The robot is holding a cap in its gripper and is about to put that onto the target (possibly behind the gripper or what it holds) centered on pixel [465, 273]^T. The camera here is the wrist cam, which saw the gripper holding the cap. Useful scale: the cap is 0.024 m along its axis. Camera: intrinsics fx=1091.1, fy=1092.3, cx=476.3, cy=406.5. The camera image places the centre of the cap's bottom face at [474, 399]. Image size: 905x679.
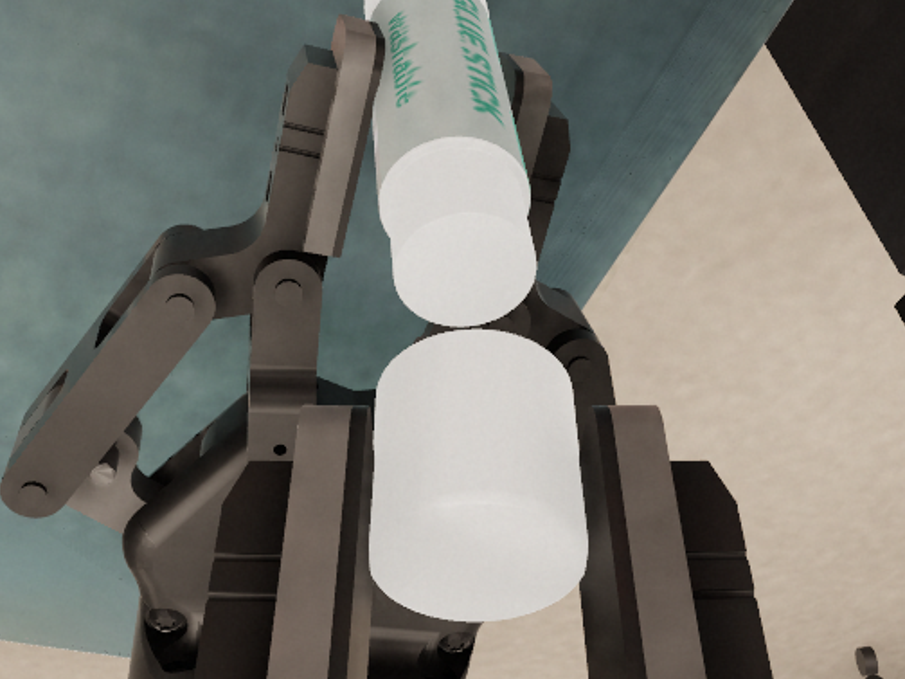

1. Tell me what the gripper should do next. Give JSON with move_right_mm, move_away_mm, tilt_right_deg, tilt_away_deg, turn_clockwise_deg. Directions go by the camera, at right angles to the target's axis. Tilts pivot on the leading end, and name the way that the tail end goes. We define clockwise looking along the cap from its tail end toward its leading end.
{"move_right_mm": 1.3, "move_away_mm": 3.9, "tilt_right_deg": 5, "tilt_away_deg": -1, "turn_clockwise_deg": 0}
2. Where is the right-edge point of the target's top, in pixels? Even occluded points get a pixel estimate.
[537, 262]
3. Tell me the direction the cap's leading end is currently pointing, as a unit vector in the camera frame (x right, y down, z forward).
[-0.02, -0.74, 0.67]
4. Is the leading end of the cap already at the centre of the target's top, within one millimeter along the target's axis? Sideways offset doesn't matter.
No
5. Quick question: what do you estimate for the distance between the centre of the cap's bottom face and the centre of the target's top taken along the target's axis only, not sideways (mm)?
28.3
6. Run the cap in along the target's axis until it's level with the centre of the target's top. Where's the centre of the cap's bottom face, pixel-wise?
[453, 252]
